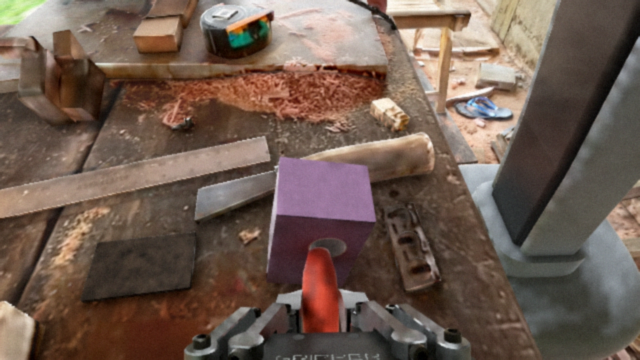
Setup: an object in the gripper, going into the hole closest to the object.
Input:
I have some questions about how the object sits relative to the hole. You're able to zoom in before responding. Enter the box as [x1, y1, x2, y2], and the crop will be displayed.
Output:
[280, 180, 430, 330]
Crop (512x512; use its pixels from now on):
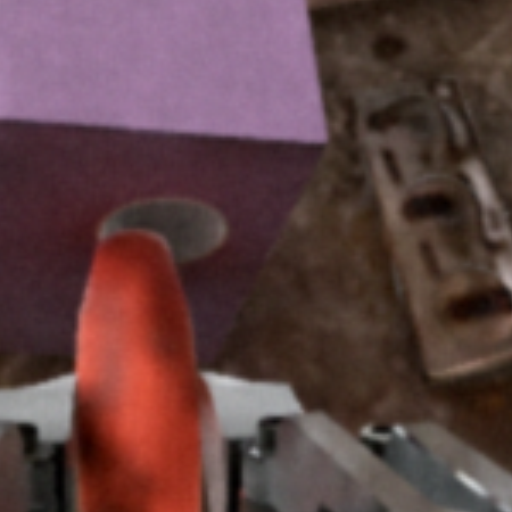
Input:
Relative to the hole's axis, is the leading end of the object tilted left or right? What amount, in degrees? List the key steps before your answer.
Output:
Leading end at (132, 247)
30 mm back along its center line: (137, 396)
If it were straight, that would be at (137, 396)
The difference has a component of 0.4 px left
At about 5.6 px/mm, that's 0.4 / 5.6 = 0.1 mm
Its back end leans asin(0.1 / 30) = 0° that way
So: 0 degrees
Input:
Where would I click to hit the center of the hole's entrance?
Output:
(162, 233)
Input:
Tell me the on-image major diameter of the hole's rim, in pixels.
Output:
126
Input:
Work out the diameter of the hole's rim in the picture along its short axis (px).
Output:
63
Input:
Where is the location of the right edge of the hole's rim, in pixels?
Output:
(224, 230)
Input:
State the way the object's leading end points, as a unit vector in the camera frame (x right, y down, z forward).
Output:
[-0.03, -0.76, 0.65]
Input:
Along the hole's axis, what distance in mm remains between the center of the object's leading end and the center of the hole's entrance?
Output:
2.8 mm
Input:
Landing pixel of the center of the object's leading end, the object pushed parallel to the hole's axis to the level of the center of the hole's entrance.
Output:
(132, 234)
